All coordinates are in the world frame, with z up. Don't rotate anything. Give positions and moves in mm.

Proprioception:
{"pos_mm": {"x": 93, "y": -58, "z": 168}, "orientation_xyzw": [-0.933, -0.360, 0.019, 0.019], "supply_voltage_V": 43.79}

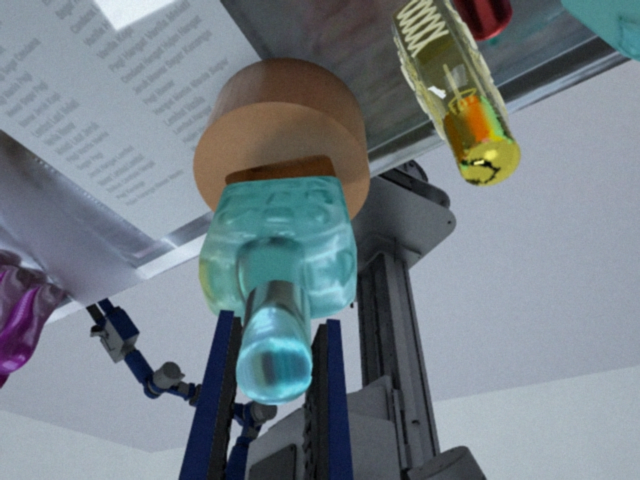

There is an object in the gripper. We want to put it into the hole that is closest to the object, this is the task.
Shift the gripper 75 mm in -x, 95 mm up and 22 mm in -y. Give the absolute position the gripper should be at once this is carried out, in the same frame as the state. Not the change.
{"x": 18, "y": -80, "z": 263}
